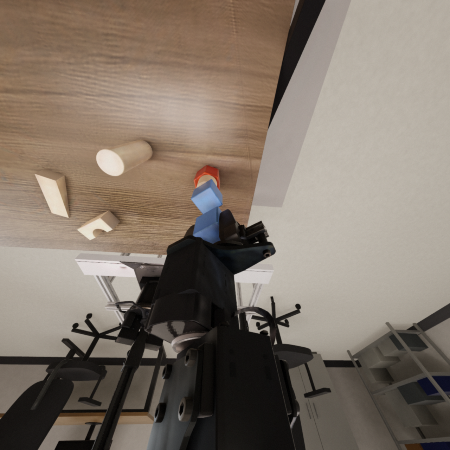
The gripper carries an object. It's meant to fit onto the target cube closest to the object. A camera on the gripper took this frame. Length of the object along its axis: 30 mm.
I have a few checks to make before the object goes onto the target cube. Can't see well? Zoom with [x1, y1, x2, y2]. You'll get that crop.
[160, 170, 260, 270]
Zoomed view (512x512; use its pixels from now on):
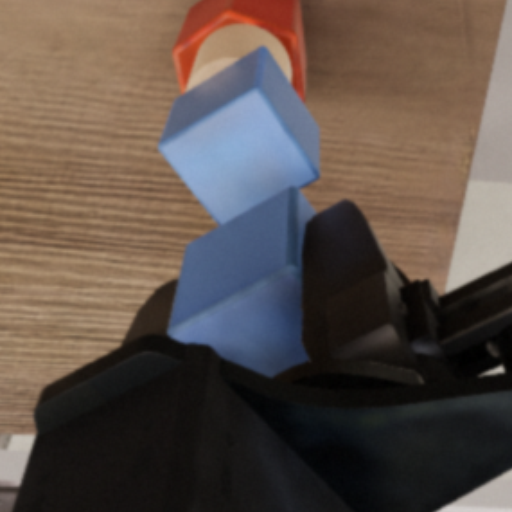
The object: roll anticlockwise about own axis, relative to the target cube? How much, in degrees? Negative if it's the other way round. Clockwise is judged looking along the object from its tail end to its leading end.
1
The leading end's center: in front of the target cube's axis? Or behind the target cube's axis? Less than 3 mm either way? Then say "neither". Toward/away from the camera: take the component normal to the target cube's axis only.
Behind
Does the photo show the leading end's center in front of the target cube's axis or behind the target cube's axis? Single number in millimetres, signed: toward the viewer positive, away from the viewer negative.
-8.4
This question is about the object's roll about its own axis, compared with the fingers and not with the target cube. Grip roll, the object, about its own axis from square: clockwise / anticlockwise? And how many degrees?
0°
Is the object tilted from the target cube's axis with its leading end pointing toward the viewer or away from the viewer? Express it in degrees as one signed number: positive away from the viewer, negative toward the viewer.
-1
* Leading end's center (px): (276, 261)
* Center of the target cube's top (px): (239, 163)
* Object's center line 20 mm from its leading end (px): (273, 318)
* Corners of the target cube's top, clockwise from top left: (154, 146), (258, 84), (322, 179), (222, 233)
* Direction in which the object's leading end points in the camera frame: [-0.02, -0.59, 0.81]
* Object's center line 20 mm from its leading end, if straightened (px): (272, 316)
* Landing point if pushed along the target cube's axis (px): (280, 199)
